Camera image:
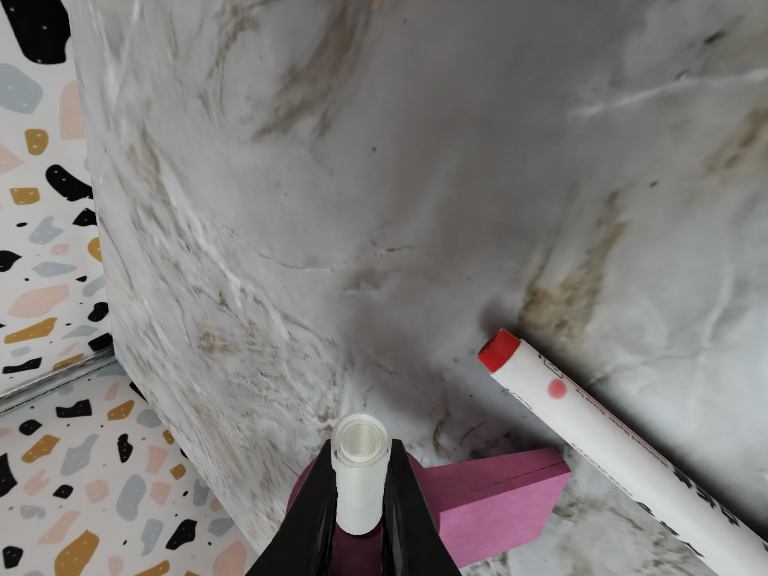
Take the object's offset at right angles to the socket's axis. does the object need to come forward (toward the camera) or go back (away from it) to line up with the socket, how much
back, 2 mm
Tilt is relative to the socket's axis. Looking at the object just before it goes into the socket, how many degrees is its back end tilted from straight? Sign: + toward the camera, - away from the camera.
+6°
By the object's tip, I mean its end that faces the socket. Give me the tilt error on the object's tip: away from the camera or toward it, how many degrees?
Away from the camera, 6°
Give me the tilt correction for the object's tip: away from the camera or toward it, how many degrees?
Toward the camera, 6°
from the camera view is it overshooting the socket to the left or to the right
to the left
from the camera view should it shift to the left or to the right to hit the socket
to the right
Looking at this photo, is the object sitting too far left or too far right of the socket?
It's sitting too far left.
